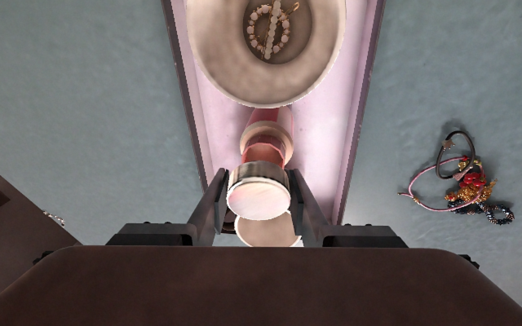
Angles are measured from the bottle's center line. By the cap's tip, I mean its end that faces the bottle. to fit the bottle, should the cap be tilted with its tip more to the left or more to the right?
right
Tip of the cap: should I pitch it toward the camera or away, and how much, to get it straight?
Away, 11°
